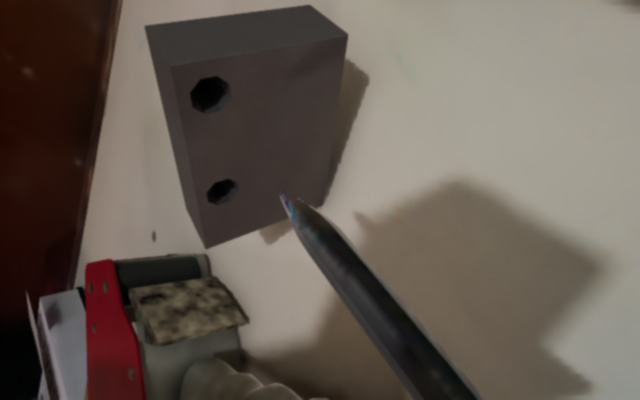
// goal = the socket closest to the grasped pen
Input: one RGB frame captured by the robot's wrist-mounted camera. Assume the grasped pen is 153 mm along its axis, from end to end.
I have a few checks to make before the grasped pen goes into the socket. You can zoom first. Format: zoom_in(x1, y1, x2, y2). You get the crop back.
zoom_in(130, 70, 380, 320)
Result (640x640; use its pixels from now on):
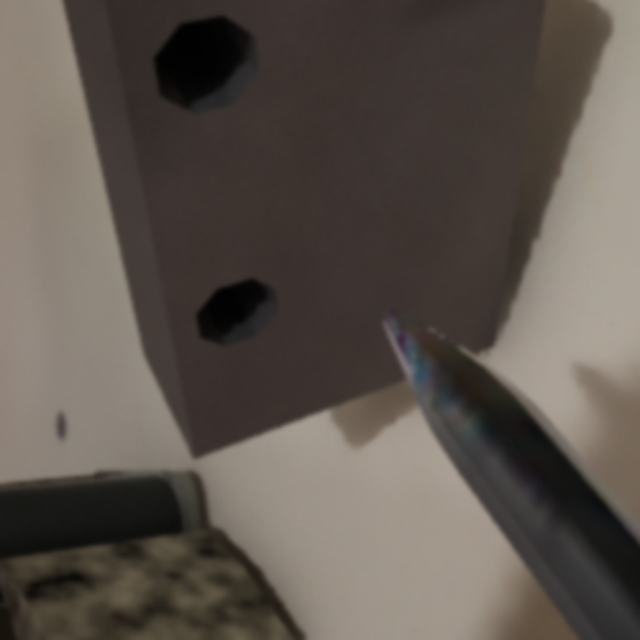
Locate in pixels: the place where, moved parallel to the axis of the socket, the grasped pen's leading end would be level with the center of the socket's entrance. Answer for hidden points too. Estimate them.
(229, 86)
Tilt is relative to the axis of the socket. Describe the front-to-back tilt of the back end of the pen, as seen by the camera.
Leaning toward the camera
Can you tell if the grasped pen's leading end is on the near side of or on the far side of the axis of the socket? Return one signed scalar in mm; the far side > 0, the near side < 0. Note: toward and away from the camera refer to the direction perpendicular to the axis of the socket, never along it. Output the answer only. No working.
3.6
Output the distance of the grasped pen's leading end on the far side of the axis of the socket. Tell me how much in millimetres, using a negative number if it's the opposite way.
3.6
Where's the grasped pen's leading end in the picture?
(389, 314)
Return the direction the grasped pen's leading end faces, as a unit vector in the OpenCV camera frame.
[-0.53, -0.55, 0.65]
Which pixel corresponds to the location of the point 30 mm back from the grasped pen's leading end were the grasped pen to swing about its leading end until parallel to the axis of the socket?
(581, 587)
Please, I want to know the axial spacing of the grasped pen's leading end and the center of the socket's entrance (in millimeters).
38.3 mm
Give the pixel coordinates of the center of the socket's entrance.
(208, 66)
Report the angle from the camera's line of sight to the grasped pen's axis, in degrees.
45°
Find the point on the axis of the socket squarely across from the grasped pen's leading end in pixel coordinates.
(368, 296)
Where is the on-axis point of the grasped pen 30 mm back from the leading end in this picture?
(592, 549)
